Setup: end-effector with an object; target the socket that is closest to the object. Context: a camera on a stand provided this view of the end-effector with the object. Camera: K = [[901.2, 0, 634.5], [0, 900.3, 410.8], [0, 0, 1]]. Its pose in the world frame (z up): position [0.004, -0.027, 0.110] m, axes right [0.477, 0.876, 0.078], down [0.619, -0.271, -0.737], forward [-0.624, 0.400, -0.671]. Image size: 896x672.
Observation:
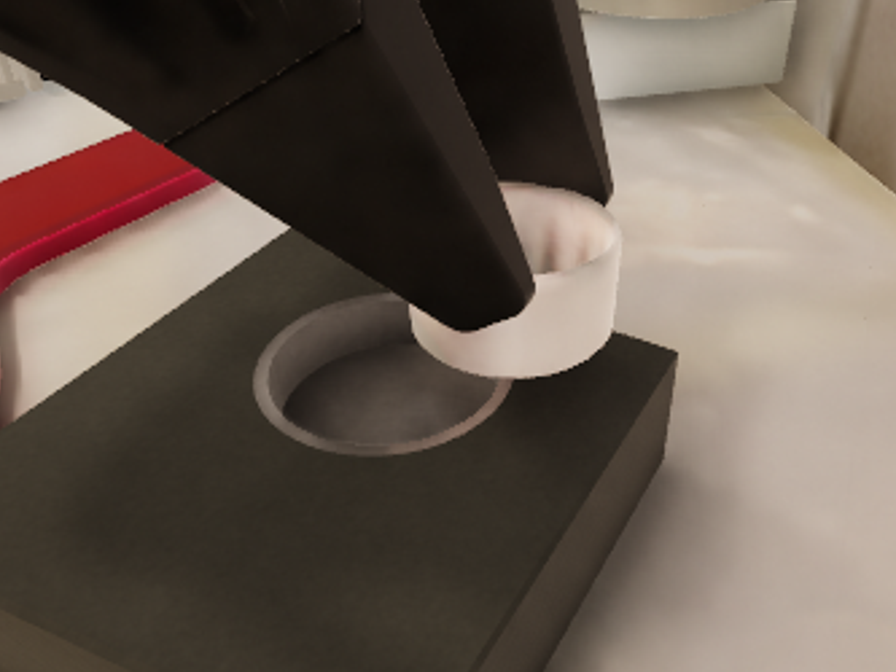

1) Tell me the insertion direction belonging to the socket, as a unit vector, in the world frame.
[0.00, 0.00, -1.00]
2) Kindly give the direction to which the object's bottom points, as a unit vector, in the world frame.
[0.09, -0.03, -1.00]
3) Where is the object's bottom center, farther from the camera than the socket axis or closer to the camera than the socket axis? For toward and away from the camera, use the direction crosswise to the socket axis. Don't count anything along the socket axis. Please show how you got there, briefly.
Bottom at [513, 325], socket at [387, 366]
Gap along the axis ≈ 10.0 mm
Pushed straight in, it lands at [514, 380]
Its miss has a component of 22.1 px closer to the camera
Scale that way ≈ 4.42 px/mm
Offset = 22.1 / 4.42 = 5.0 mm
=> Closer
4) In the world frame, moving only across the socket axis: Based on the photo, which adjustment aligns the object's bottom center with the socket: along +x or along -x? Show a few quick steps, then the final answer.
Move right ≈ -17.9 mm, along [0.30, 0.95, 0.00]
Move farther from the camera ≈ 5.0 mm, along [-0.95, 0.30, 0.00]
x: -17.9 × 0.3 + 5.0 × -0.95 = -10.1 mm
=> -x
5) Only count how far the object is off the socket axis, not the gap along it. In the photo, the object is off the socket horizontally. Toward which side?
The right side
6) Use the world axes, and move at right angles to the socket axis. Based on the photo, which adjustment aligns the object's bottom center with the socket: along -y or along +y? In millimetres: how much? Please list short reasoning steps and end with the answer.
Move right ≈ -17.9 mm, along [0.30, 0.95, 0.00]
Move farther from the camera ≈ 5.0 mm, along [-0.95, 0.30, 0.00]
y: -17.9 × 0.95 + 5.0 × 0.3 = -15.5 mm
=> 15.5 mm -y
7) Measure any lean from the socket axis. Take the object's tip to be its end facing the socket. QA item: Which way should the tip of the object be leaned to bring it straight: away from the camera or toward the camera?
The tip should be leaned 5° away from the camera.
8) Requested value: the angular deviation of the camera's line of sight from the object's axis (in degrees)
58
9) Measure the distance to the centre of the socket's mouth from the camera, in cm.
13.6 cm
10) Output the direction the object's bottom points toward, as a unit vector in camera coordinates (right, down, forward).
[-0.06, 0.80, 0.60]
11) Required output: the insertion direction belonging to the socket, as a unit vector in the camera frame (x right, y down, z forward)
[-0.08, 0.74, 0.67]
